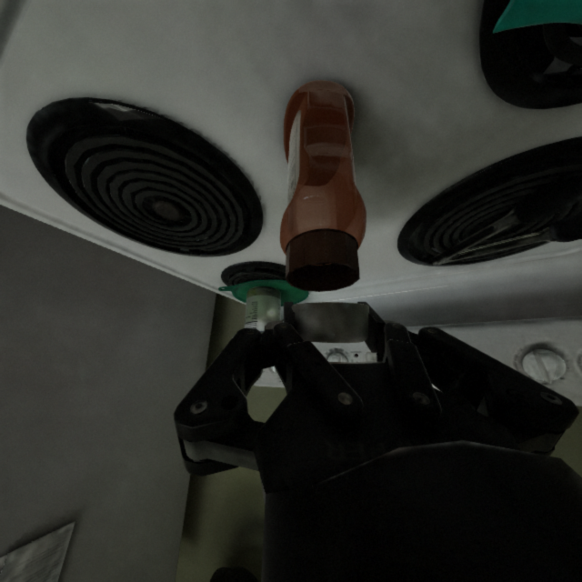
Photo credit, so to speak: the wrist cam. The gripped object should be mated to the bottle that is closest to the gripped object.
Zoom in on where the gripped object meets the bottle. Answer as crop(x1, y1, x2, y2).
crop(260, 230, 400, 370)
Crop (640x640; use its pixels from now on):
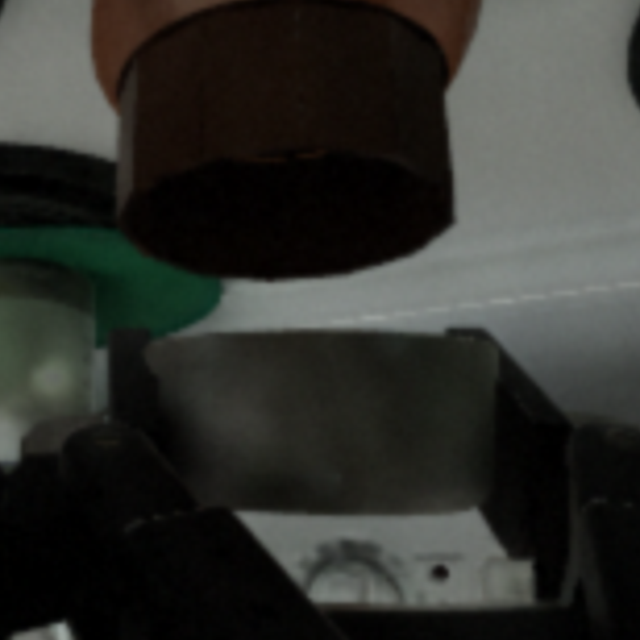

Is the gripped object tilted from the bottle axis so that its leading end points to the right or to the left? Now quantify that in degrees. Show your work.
Leading end at [315, 349]
20 mm back along its center line: [317, 478]
If it were straight, that would be at [320, 477]
The difference has a component of 3.0 px to the left
At about 6.66 px/mm, that's 3.0 / 6.66 = 0.5 mm
Its tail end leans asin(0.5 / 20) = 1° that way, so its leading end points to the right
Answer: Right, 1 degree

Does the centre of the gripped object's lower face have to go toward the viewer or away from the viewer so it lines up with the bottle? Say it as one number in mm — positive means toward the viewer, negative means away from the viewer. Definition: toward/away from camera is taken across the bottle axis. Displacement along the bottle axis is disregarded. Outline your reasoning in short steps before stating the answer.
Leading end at [315, 349], bottle at [284, 225]
Gap along the axis ≈ 12.1 mm
Pushed straight on, it lands at [312, 277]
Its miss has a component of 53.0 px away from the viewer
Scale that way ≈ 2.44 px/mm
Offset = 53.0 / 2.44 = 21.7 mm
Answer: 21.7

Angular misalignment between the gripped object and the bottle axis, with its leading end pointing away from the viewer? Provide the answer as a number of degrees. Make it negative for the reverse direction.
-10
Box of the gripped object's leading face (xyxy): [143, 328, 496, 363]
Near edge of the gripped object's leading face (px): [315, 328]
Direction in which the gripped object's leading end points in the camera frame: [0.02, -0.99, 0.17]
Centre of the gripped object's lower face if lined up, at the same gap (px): [286, 306]
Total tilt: 11 degrees
